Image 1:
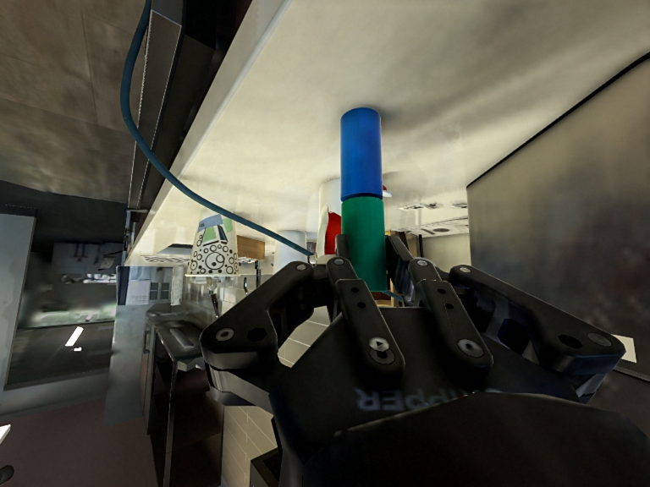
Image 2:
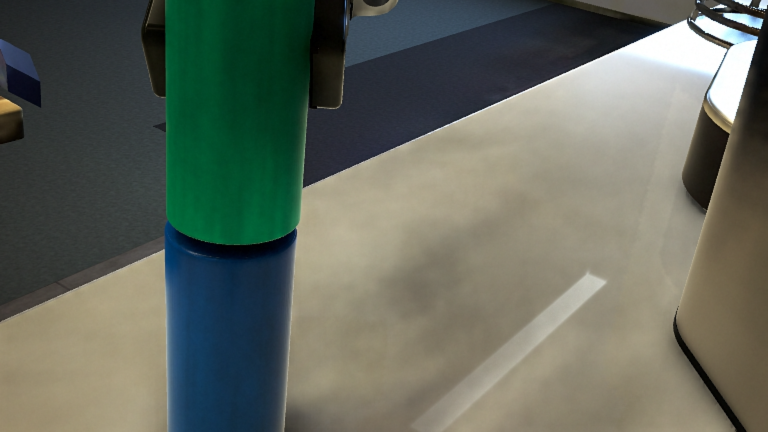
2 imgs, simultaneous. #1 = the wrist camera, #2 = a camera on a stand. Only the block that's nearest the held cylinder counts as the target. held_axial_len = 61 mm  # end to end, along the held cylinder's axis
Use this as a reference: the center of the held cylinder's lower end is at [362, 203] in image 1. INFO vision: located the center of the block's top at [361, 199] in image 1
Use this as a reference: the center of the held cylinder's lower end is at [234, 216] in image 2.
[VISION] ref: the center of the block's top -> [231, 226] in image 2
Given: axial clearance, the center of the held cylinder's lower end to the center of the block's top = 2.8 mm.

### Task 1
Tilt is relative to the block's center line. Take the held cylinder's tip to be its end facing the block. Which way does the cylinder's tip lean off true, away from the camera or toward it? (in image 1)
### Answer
Away
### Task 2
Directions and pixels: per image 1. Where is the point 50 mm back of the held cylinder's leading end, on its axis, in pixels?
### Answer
[363, 274]
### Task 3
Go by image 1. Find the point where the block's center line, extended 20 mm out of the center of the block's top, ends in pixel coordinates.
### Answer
[361, 227]
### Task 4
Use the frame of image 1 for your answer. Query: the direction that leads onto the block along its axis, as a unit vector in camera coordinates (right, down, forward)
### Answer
[0.00, -0.99, 0.13]
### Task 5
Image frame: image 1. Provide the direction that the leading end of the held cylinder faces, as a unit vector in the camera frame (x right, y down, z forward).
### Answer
[0.00, -0.98, 0.18]
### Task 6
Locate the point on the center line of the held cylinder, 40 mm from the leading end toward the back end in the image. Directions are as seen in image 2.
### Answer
[239, 40]
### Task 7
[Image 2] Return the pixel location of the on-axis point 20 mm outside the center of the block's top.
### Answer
[233, 145]
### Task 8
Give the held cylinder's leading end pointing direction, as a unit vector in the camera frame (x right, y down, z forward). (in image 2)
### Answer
[-0.10, 0.90, 0.42]
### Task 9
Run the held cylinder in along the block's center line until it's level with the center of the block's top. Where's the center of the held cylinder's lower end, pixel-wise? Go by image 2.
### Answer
[233, 227]
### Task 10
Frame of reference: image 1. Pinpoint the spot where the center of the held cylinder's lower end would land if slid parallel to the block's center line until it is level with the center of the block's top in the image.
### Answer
[362, 199]
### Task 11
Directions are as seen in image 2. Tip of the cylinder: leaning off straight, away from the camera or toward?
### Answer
Toward
